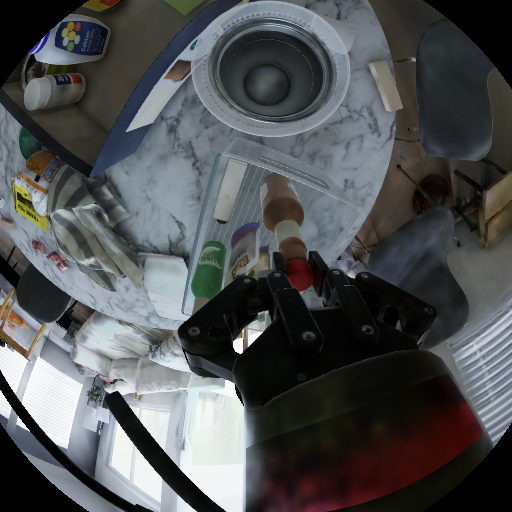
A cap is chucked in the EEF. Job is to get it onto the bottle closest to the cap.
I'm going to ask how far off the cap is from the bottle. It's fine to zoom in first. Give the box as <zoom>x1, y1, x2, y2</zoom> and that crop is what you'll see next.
<zoom>240, 210, 340, 310</zoom>
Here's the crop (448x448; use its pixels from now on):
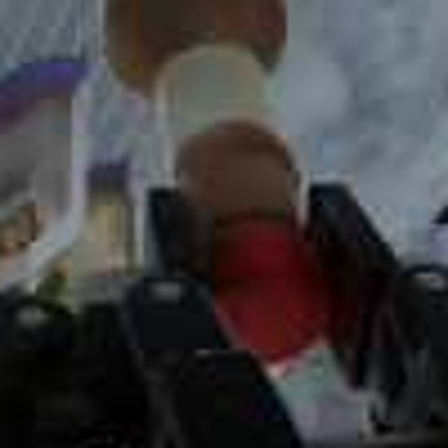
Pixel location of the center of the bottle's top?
[248, 254]
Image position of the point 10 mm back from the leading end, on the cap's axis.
[258, 314]
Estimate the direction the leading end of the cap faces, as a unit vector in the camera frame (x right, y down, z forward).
[0.00, -0.65, 0.76]
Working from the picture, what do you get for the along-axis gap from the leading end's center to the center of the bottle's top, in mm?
6.7 mm
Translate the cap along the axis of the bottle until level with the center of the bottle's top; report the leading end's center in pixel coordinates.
[245, 247]
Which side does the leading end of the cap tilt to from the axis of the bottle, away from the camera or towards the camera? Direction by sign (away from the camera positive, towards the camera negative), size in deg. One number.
-0.6
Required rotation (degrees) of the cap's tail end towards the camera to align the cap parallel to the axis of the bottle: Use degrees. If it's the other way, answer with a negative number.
+0.6
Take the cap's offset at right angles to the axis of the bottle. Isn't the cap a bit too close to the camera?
Yes
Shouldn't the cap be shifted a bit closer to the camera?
No
